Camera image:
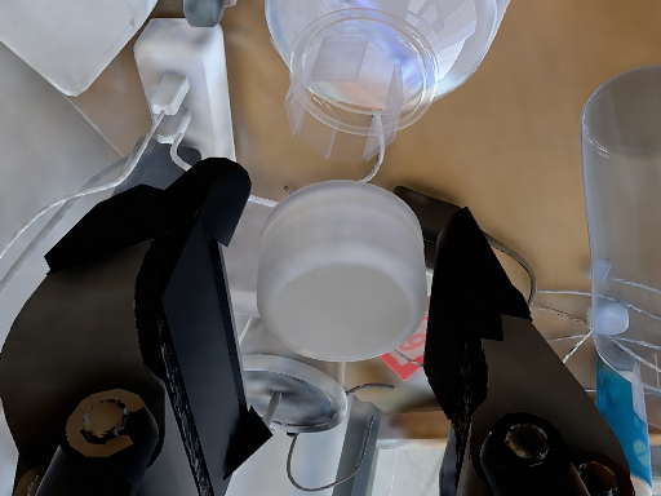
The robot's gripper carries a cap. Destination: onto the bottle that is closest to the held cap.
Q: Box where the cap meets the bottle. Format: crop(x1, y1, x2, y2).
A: crop(210, 0, 590, 380)
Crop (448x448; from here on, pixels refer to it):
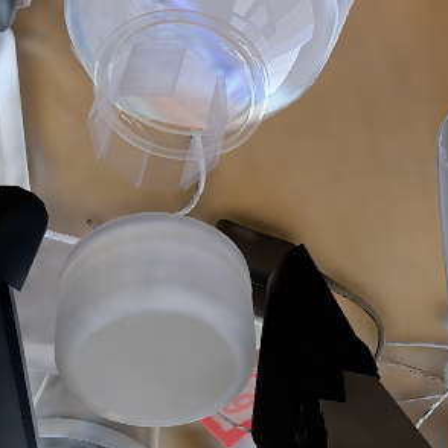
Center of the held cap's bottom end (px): (154, 286)
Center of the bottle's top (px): (152, 142)
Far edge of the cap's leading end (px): (138, 350)
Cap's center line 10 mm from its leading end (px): (154, 332)
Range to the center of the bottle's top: 15.3 cm
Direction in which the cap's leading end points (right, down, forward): [0.00, -0.68, 0.73]
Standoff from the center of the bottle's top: 30.6 mm
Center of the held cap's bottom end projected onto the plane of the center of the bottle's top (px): (186, 157)
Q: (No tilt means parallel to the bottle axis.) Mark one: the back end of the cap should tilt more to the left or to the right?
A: left
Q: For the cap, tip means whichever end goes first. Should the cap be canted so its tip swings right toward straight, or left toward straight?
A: Right
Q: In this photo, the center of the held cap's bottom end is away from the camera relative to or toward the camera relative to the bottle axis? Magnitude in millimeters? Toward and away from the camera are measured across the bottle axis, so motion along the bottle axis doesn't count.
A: 1.2 mm away
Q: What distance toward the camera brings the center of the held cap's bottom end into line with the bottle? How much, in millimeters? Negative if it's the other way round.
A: 1.2
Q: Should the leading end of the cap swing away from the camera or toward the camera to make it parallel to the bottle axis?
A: Toward
